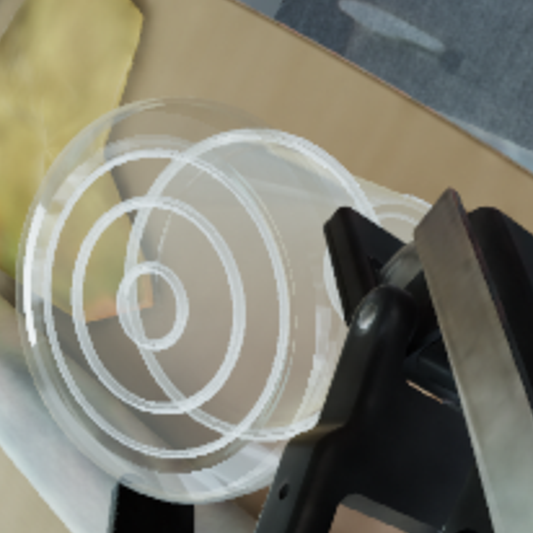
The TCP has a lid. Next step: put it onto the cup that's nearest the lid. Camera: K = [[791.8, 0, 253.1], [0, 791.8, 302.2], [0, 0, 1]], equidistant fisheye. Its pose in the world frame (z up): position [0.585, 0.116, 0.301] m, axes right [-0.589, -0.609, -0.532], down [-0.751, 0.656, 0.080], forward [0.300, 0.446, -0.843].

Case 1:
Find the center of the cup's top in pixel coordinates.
[241, 286]
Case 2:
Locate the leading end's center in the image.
[172, 302]
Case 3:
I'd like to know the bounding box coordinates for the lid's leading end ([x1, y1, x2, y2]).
[34, 96, 359, 499]
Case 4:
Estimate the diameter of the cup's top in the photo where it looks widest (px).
312 px
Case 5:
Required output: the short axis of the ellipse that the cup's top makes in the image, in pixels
262 px
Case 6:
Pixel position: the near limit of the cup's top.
[387, 268]
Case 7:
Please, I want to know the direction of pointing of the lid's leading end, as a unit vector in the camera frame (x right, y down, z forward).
[0.53, -0.11, 0.84]
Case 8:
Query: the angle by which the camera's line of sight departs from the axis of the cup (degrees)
33.2°
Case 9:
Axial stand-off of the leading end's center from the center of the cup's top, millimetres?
47 mm
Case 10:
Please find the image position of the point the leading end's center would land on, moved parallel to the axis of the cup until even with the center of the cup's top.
[274, 289]
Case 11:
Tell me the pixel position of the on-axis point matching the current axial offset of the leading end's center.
[136, 298]
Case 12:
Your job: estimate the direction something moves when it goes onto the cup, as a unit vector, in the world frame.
[0.00, 0.00, -1.00]
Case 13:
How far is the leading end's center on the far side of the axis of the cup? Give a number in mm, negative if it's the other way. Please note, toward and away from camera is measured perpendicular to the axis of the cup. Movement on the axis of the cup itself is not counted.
-11
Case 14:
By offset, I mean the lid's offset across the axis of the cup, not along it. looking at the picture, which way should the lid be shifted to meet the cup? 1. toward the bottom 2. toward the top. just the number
2
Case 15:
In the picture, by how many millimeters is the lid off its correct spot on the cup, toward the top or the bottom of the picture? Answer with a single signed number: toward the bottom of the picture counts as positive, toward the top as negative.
+2 mm
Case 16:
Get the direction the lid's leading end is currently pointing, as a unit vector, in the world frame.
[0.02, -0.02, -1.00]
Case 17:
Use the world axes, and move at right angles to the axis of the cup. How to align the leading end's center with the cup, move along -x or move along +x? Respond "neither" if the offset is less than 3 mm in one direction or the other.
+x
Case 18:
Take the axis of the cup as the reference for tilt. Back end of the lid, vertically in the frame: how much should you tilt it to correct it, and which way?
1.6°, up
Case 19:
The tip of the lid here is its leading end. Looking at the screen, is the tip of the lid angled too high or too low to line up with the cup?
Too high
